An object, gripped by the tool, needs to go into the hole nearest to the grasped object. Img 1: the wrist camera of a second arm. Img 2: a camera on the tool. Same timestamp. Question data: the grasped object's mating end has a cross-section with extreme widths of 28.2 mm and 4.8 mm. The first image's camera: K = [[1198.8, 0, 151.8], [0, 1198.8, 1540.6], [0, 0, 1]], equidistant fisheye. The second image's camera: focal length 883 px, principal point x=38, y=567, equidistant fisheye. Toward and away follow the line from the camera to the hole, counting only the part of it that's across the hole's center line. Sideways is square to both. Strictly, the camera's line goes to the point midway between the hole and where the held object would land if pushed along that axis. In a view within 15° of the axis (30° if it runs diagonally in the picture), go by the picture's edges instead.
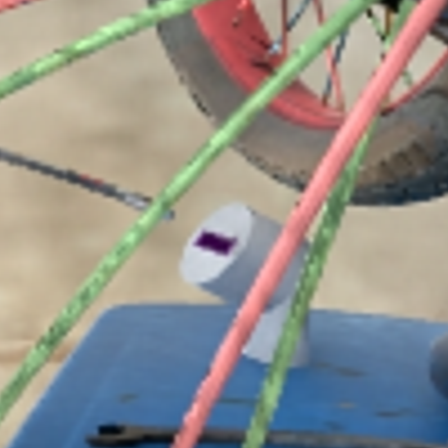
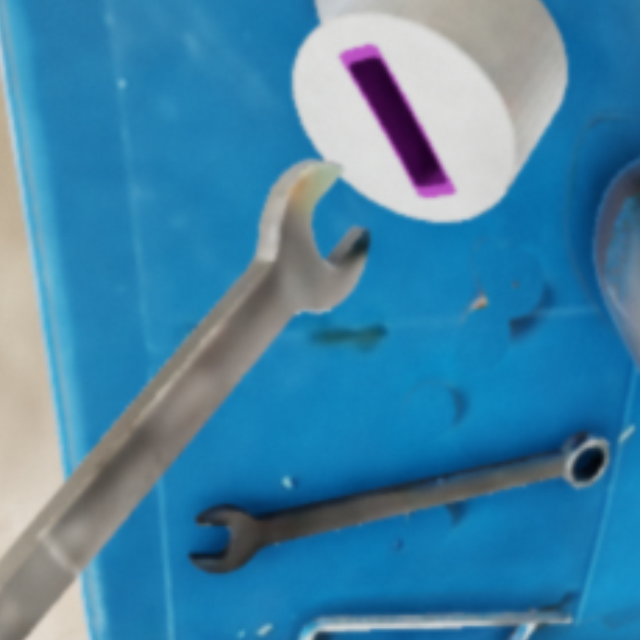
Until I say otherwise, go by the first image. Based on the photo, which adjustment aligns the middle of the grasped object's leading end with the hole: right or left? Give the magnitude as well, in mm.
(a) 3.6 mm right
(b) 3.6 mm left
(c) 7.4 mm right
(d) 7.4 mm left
b
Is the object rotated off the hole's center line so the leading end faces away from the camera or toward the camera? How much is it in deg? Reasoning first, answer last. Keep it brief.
If it were straight, the object would be seen about 66° from end-on
It's seen about 65° from end-on
Its tail end leans 66 - 65 = 1° toward the camera, so its leading end points away from the camera
Answer: away, 1 deg
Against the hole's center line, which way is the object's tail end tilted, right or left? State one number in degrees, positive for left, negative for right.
3
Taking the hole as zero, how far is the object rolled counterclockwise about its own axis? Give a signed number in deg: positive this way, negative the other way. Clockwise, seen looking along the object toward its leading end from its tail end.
-12
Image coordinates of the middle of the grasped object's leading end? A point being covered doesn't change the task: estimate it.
x=168, y=212
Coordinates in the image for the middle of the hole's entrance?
x=214, y=242
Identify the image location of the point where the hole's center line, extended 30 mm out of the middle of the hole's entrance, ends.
x=163, y=218
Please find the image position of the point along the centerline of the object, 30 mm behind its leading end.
x=112, y=191
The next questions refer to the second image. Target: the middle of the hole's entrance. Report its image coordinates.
x=399, y=123
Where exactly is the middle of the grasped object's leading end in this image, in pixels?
x=349, y=198
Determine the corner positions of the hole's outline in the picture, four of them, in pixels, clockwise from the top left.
x=346, y=64, x=378, y=55, x=449, y=183, x=416, y=187
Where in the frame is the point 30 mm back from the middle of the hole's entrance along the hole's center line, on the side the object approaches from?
x=335, y=201
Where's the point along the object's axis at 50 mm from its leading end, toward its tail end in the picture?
x=198, y=378
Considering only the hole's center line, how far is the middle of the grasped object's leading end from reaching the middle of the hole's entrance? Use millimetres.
29.7 mm
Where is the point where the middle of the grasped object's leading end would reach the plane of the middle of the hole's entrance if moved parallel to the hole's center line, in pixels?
x=412, y=120
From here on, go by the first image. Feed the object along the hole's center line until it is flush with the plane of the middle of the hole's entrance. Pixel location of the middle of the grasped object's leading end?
x=218, y=237
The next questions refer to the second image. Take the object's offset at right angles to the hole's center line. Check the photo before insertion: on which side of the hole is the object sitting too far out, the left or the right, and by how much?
The right, 1.7 mm
